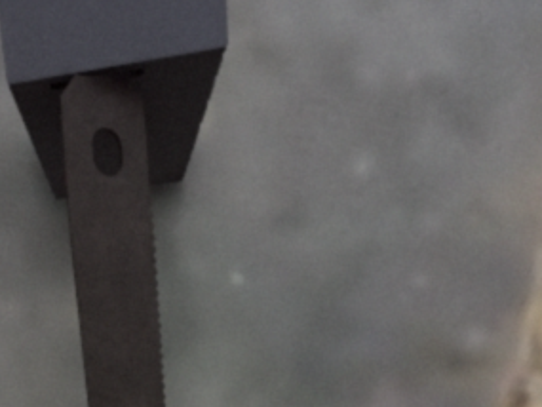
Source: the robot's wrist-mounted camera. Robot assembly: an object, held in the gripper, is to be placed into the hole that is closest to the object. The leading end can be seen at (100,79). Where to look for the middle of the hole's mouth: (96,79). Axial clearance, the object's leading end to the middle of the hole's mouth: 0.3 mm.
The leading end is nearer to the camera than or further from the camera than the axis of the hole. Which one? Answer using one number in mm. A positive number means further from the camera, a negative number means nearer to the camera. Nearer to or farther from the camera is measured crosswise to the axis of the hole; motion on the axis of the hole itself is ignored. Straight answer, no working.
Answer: -0.4
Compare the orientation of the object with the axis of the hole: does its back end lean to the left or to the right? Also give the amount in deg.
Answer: 0°
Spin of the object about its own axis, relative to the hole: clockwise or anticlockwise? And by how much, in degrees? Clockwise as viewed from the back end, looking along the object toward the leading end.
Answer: clockwise, 22°
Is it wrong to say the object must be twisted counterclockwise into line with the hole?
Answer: No
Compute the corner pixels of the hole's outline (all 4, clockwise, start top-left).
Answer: (49,84), (144,67), (143,74), (50,90)
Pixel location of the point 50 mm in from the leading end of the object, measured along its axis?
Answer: (117,285)
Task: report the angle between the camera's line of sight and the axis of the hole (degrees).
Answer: 61°
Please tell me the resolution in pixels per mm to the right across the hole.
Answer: 3.9
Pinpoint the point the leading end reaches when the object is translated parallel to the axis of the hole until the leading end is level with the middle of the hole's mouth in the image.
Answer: (99,77)
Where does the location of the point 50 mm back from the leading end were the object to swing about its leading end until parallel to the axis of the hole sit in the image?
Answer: (118,285)
